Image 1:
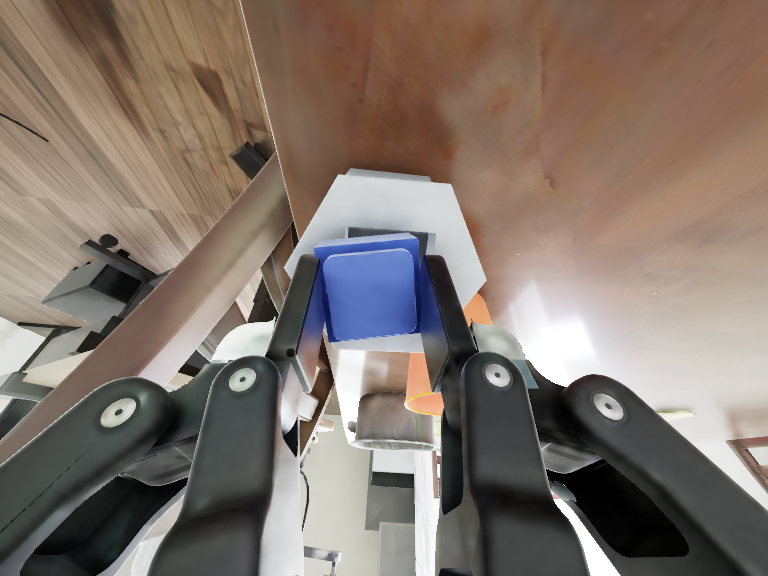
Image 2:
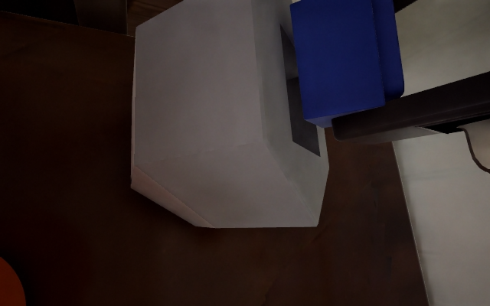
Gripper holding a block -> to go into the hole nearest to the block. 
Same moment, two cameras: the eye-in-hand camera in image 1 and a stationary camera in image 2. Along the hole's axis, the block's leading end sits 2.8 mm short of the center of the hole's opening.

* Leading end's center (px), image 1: (370, 277)
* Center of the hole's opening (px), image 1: (387, 274)
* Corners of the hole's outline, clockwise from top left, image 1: (345, 226), (436, 233), (425, 316), (342, 312)
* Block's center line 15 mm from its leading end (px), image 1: (371, 289)
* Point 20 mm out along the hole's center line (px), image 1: (391, 290)
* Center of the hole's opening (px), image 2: (303, 99)
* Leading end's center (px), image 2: (308, 76)
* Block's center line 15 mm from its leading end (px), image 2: (358, 64)
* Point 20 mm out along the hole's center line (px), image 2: (370, 82)
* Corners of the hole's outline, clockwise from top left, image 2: (279, 22), (309, 73), (320, 157), (292, 141)
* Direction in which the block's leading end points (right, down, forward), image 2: [-0.90, 0.12, 0.43]
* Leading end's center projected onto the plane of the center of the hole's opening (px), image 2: (299, 79)
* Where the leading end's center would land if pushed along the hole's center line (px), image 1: (370, 276)

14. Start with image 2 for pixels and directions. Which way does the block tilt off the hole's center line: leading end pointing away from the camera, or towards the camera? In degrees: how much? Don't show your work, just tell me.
1° towards

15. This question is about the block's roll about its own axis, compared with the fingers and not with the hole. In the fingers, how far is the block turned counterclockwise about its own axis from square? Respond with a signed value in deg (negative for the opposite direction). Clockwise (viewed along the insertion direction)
+7

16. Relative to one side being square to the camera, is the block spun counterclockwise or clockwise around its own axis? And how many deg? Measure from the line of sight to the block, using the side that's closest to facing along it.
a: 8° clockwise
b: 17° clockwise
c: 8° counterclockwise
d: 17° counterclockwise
b

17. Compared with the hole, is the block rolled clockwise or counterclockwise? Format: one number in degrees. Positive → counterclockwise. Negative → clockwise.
+9

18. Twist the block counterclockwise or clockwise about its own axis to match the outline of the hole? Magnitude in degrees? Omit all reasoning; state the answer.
9° clockwise
